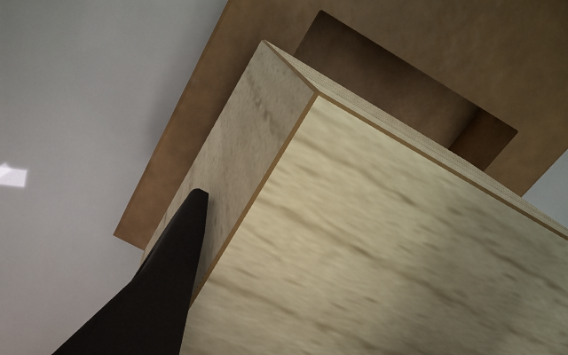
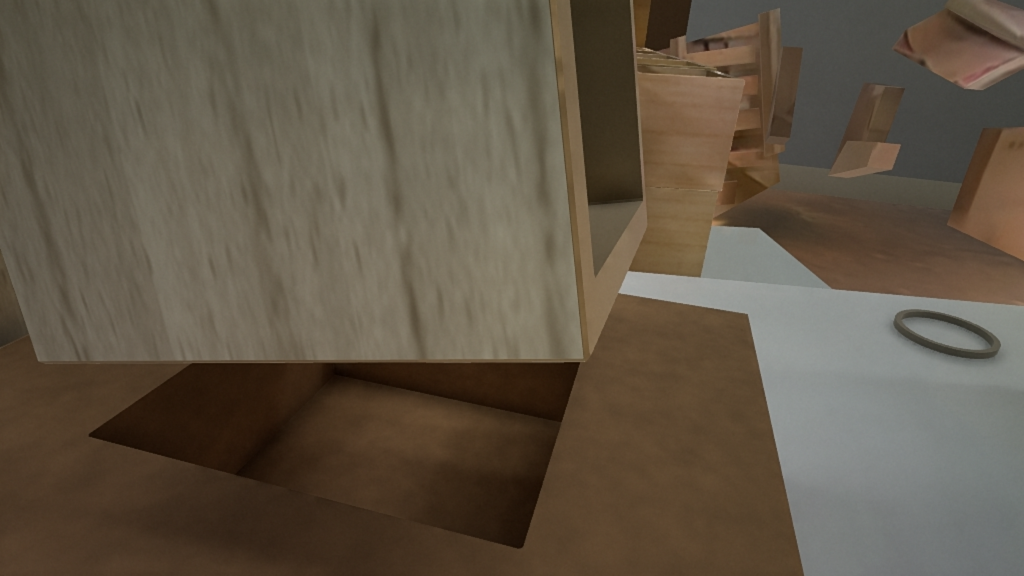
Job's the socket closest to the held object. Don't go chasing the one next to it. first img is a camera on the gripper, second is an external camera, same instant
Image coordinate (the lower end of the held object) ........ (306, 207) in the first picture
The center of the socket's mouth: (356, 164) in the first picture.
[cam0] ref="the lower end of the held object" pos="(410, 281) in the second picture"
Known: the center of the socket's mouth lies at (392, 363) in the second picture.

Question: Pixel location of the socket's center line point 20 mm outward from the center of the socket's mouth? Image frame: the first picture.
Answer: (358, 188)
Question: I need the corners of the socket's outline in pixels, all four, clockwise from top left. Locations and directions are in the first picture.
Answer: (320, 8), (519, 131), (384, 284), (212, 193)
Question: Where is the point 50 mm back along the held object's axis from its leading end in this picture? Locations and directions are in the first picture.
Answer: (341, 286)
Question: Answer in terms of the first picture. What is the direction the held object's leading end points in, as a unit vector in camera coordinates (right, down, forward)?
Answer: [-0.14, -0.35, 0.93]
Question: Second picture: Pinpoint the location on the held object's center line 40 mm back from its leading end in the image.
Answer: (374, 62)
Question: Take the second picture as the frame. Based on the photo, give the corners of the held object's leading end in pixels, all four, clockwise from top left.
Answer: (36, 365), (342, 249), (647, 227), (589, 364)
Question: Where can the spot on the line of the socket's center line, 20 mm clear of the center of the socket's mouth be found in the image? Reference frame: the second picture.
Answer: (389, 288)
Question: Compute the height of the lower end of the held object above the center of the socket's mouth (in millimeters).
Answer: 29.9 mm
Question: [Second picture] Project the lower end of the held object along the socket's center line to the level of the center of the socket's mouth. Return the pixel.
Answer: (412, 408)
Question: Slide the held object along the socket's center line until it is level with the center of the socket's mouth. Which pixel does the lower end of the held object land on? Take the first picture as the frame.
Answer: (309, 169)
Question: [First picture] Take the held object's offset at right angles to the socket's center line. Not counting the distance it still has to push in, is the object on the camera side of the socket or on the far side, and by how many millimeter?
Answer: On the far side, 2.2 mm.
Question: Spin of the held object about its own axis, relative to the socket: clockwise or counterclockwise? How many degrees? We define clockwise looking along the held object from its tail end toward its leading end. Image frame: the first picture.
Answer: Clockwise, 1.4°
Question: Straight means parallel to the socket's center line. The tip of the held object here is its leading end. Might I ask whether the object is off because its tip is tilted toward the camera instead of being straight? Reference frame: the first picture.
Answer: No
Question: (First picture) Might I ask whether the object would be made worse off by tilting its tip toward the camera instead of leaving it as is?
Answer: No
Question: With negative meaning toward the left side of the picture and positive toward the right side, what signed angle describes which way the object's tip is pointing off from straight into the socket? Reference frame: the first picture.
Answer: -13.2°
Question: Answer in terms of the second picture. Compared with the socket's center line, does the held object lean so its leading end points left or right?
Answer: Right
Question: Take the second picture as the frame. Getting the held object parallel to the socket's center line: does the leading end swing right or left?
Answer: Left
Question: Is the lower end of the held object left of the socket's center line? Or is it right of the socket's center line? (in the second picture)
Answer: Right
